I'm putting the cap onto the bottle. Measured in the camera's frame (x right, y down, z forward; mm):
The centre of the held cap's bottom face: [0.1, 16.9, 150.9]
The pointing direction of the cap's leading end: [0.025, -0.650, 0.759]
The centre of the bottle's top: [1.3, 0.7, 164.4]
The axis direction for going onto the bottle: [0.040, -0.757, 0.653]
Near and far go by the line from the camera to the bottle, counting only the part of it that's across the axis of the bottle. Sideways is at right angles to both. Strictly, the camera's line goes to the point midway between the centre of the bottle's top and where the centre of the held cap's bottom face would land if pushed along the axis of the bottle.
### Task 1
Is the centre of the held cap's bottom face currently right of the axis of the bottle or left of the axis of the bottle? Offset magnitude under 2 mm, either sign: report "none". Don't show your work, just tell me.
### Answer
none
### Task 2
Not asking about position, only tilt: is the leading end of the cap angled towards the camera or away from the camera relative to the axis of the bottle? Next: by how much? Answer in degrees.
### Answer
9° away
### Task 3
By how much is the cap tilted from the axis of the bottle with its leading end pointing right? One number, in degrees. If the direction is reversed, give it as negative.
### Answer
-1
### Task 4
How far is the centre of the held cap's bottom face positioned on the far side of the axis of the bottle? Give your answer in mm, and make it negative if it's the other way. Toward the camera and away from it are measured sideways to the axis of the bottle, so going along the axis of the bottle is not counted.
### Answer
+0.3
